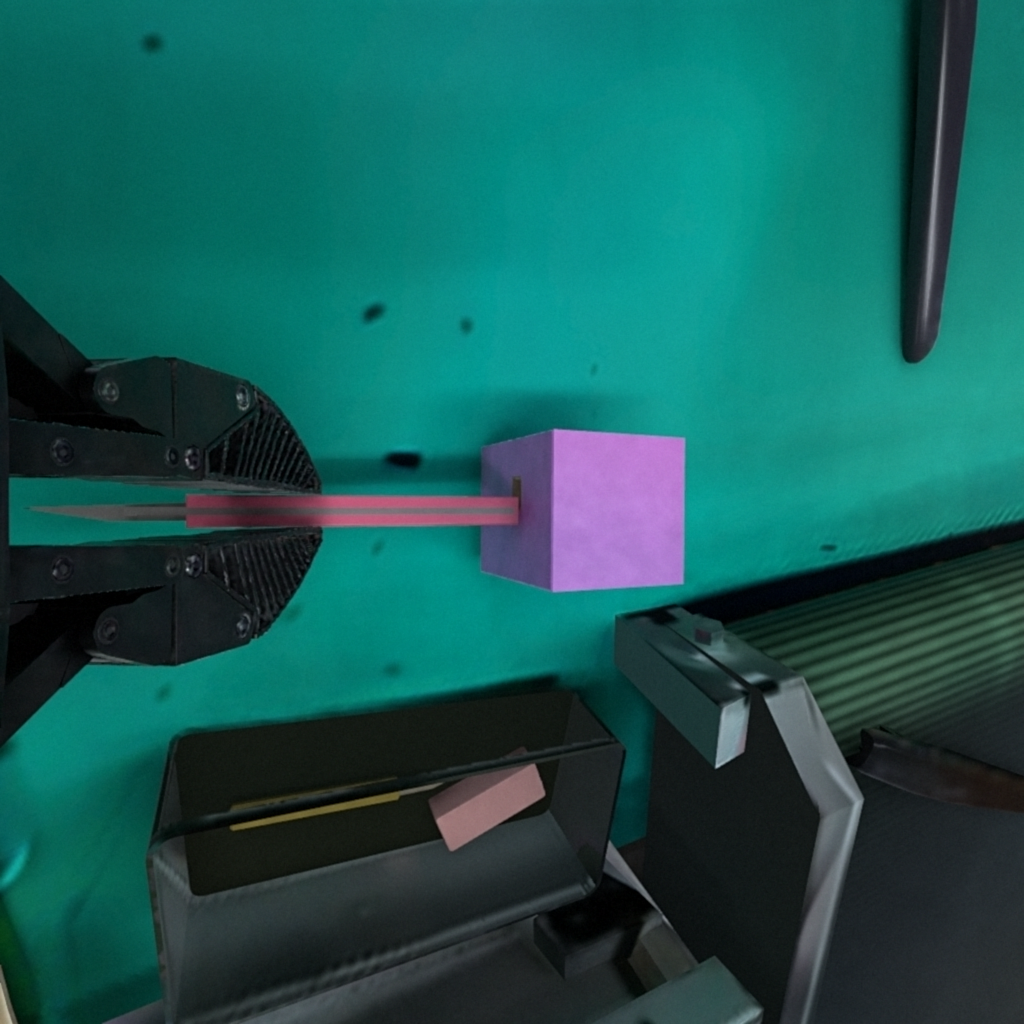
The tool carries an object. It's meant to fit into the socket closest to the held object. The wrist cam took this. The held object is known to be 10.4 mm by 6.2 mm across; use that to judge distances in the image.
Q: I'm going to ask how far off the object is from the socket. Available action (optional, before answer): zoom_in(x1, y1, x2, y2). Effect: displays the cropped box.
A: zoom_in(430, 450, 540, 560)
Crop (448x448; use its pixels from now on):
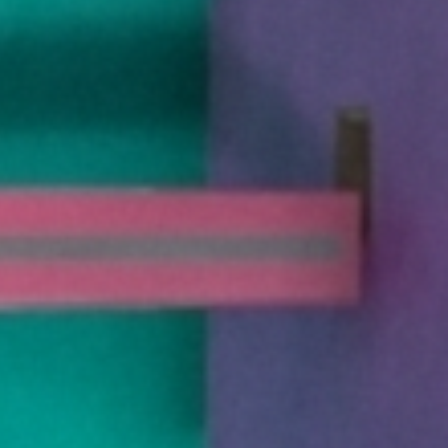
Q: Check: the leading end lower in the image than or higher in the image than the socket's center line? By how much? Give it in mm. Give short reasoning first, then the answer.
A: Leading end at (351, 246), socket at (353, 178)
Gap along the axis ≈ 1.3 mm
Pushed straight in, it lands at (363, 246)
Its miss has a component of 68.1 px toward the bottom of the picture
Scale that way ≈ 10.68 px/mm
Offset = 68.1 / 10.68 = 6.4 mm
Final answer: 6.4 mm lower
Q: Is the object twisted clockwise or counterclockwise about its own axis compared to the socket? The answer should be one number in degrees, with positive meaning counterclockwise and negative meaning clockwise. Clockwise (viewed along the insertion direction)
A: -1
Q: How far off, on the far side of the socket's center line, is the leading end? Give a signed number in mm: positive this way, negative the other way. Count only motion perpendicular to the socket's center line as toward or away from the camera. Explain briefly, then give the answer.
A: Leading end at (351, 246), socket at (353, 178)
Gap along the axis ≈ 1.3 mm
Pushed straight in, it lands at (363, 246)
Its miss has a component of 11.0 px to the near side
Scale that way ≈ 4.52 px/mm
Offset = 11.0 / 4.52 = 2.4 mm
Final answer: -2.4
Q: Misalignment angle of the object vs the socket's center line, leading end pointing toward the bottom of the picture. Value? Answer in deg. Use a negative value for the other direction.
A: 0
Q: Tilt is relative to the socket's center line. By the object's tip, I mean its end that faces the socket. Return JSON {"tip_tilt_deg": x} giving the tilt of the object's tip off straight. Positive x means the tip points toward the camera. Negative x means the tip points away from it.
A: {"tip_tilt_deg": 3}
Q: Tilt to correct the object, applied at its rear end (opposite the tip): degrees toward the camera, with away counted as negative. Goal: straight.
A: 3°
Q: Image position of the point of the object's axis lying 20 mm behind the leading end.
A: (144, 247)
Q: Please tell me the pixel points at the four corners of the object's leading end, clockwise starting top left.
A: (339, 191), (363, 190), (363, 304), (339, 301)
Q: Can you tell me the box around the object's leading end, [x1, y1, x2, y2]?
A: [339, 190, 363, 304]
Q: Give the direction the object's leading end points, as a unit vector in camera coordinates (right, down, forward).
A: [0.93, 0.00, 0.36]
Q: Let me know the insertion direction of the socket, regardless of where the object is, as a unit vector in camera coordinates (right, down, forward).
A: [0.91, 0.00, 0.41]
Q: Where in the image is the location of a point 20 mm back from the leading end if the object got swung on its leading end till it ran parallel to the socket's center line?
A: (148, 246)
